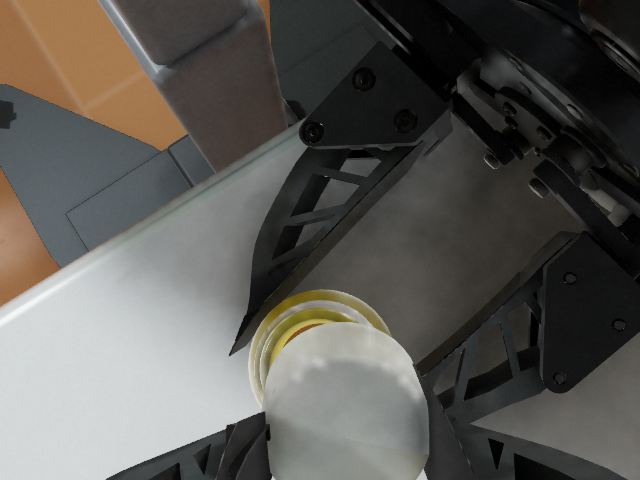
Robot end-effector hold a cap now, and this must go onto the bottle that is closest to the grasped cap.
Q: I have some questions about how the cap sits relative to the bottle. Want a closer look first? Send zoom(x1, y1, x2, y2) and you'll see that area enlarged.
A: zoom(190, 190, 480, 480)
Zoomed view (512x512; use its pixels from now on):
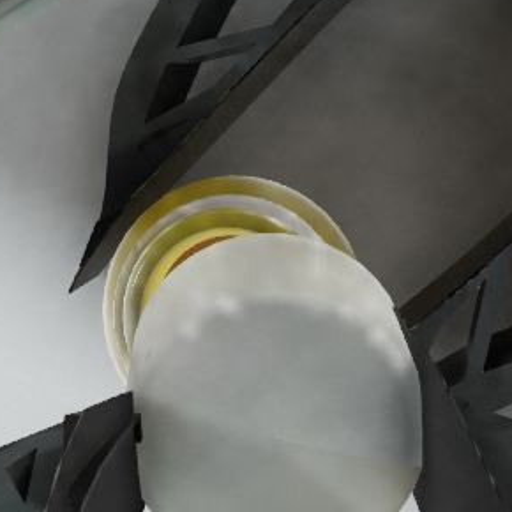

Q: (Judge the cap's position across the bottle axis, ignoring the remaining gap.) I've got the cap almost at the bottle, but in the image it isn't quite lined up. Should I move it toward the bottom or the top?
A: top

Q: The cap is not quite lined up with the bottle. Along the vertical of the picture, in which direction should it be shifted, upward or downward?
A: Upward

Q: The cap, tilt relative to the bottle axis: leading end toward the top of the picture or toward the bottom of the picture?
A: up

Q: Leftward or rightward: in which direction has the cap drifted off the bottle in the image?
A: Rightward

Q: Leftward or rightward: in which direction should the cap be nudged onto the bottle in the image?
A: Leftward

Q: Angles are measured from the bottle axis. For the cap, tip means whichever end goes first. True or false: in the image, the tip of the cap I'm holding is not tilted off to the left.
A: False

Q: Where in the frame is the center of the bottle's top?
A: (232, 320)

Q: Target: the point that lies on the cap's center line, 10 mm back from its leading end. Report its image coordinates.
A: (273, 405)

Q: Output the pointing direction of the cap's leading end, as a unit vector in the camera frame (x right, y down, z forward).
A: [-0.01, -0.21, 0.98]

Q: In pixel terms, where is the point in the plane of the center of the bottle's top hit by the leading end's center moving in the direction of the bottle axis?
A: (268, 355)
